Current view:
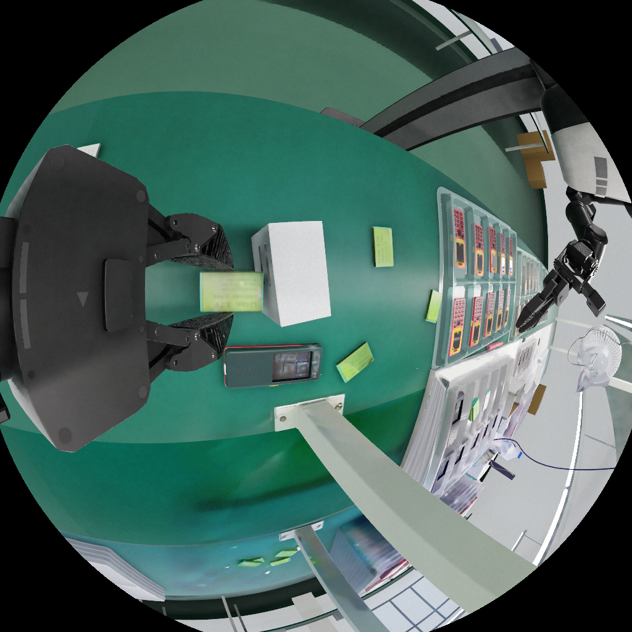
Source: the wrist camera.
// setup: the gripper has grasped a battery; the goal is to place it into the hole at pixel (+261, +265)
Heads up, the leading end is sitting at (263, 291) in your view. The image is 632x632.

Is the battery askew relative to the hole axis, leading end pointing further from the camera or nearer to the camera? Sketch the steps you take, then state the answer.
If it were straight, the battery would be seen about 78° from end-on
It's seen about 84° from end-on
Its tail end leans 84 - 78 = 6° further from the camera, so its leading end points nearer to the camera
=> nearer

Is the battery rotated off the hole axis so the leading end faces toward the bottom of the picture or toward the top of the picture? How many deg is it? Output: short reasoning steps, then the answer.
Leading end at (263, 291)
50 mm back along its center line: (206, 291)
If it were straight, that would be at (207, 302)
The difference has a component of 10.0 px toward the top of the picture
At about 1.17 px/mm, that's 10.0 / 1.17 = 8.5 mm
Its tail end leans asin(8.5 / 50) = 10° that way, so its leading end points toward the bottom of the picture
=> 10 deg down

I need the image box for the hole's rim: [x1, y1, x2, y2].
[258, 245, 264, 285]

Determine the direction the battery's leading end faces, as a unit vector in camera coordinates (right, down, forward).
[0.95, -0.01, 0.32]

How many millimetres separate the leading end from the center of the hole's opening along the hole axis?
4.6 mm

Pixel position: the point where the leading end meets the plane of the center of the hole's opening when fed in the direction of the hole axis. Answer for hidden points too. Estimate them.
(268, 290)
